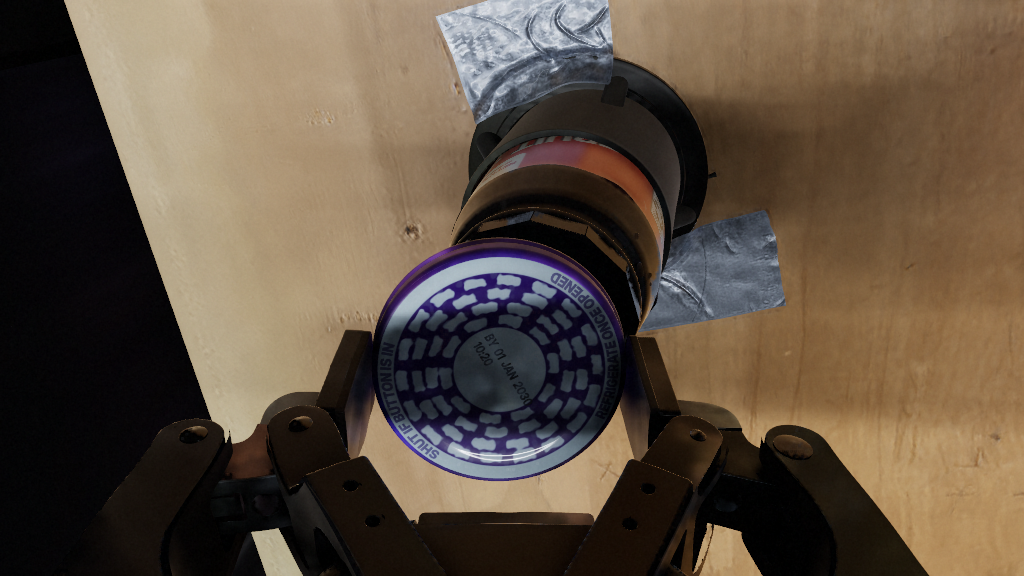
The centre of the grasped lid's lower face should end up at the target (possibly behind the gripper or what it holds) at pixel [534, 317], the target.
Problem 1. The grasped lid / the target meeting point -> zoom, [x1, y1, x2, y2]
[340, 80, 720, 460]
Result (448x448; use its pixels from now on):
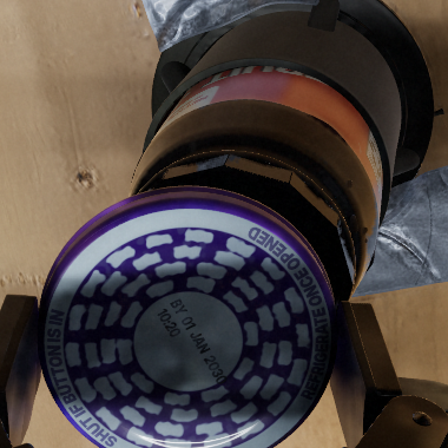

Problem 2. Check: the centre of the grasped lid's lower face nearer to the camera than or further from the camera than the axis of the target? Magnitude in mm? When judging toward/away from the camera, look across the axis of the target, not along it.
Further, 1.8 mm

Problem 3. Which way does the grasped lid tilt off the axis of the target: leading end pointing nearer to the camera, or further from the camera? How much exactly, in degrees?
Further, 11 degrees

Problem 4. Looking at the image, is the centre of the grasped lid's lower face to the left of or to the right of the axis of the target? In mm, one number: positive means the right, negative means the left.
-5.1

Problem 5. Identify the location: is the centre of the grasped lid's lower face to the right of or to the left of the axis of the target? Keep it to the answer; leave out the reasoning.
Left

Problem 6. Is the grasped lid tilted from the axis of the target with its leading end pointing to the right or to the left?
Left

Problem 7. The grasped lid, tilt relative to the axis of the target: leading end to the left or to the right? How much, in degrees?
Left, 10 degrees
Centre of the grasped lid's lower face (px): [187, 328]
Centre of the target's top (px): [229, 279]
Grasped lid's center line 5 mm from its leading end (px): [188, 337]
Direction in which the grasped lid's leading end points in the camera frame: [-0.03, -0.33, 0.94]
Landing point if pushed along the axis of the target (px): [207, 278]
